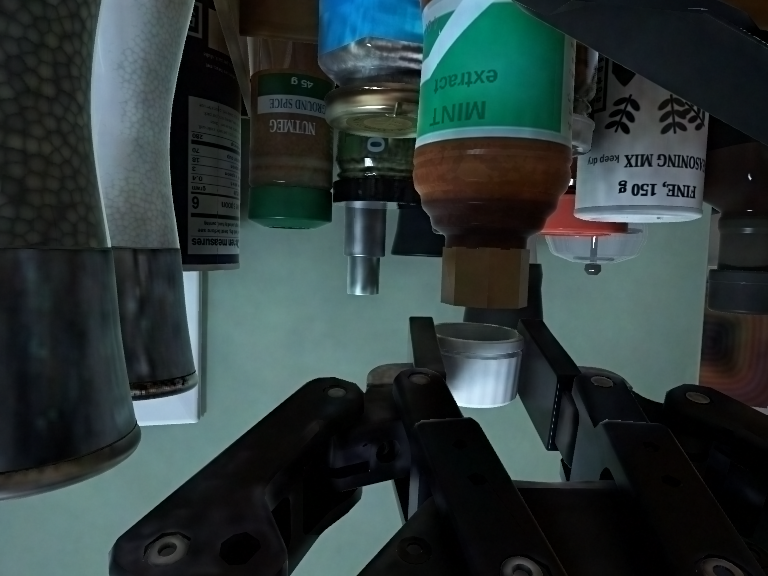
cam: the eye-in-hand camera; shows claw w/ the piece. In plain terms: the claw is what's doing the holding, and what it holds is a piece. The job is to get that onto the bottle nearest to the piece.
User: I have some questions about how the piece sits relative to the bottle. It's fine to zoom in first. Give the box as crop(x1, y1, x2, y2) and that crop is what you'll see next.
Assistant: crop(400, 290, 560, 450)
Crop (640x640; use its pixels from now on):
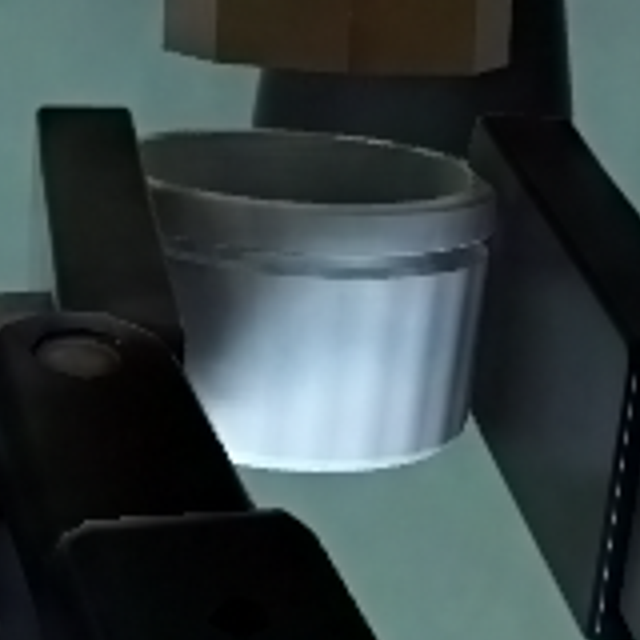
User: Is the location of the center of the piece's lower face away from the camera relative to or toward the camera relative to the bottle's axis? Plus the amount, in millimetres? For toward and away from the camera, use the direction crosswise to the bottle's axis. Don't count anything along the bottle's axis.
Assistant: Hard to tell from this view: probably between 6.0 mm toward and 8.0 mm away. I'd look again from closer, or from another side.
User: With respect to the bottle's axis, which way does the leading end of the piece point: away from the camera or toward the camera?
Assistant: toward
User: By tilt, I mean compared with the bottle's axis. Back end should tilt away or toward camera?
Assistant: toward
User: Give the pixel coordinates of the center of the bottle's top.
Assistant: [333, 56]
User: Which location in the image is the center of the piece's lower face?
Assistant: [295, 165]
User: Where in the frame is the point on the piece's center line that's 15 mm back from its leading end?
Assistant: [283, 359]
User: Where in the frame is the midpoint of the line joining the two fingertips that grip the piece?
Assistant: [284, 228]
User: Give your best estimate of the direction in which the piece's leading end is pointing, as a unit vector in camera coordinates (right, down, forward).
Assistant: [0.04, -0.99, -0.13]
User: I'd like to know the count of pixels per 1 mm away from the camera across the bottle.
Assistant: 1.2
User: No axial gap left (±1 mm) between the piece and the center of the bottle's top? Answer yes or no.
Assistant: no
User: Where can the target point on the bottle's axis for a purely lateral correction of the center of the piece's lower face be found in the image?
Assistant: [328, 175]
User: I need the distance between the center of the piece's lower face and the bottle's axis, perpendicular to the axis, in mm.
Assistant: 4.8 mm
